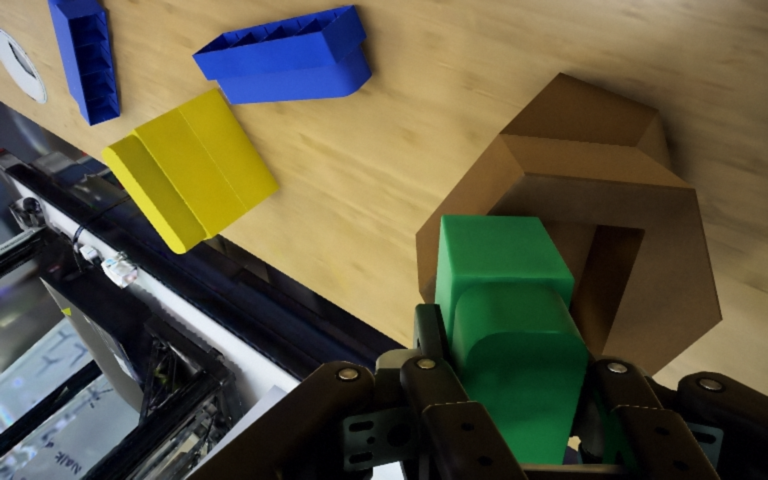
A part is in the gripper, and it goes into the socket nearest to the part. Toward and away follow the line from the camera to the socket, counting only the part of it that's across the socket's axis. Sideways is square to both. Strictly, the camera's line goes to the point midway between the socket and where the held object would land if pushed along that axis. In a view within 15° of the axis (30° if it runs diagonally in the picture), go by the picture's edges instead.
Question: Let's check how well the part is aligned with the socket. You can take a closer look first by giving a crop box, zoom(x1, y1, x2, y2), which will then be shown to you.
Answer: zoom(270, 10, 740, 480)
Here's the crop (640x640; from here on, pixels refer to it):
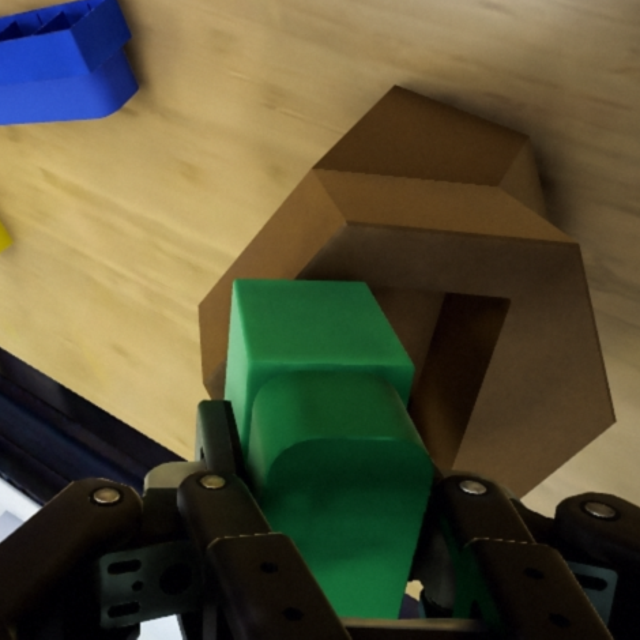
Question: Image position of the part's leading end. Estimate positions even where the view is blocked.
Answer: (286, 392)
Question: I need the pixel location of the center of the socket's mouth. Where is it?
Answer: (411, 403)
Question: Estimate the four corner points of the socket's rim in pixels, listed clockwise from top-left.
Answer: (378, 285), (512, 298), (439, 504), (324, 494)
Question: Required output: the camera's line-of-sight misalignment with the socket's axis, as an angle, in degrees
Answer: 38
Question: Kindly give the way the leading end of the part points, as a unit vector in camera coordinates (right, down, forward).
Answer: [0.02, -0.45, 0.89]
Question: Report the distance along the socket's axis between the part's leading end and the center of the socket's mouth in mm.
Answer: 2.8 mm
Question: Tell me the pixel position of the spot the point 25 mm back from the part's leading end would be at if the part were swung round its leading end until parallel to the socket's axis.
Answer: (301, 454)
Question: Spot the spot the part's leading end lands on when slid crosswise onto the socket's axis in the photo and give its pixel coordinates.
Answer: (414, 409)
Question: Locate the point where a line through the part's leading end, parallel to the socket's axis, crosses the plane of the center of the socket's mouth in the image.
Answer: (284, 386)
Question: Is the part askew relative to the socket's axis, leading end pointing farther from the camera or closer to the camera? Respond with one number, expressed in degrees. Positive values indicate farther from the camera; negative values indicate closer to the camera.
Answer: -1
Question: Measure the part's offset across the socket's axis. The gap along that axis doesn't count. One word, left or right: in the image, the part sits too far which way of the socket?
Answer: left
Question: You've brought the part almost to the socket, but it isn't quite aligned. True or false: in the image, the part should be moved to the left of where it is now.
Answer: False
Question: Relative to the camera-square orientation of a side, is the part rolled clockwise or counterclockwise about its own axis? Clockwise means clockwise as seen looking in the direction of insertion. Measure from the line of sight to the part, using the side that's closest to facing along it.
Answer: clockwise
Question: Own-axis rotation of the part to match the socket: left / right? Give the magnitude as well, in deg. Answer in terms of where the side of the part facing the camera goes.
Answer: 4° right
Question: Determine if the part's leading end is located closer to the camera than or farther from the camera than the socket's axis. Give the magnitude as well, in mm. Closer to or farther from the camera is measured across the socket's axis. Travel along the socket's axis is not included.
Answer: 17.9 mm closer
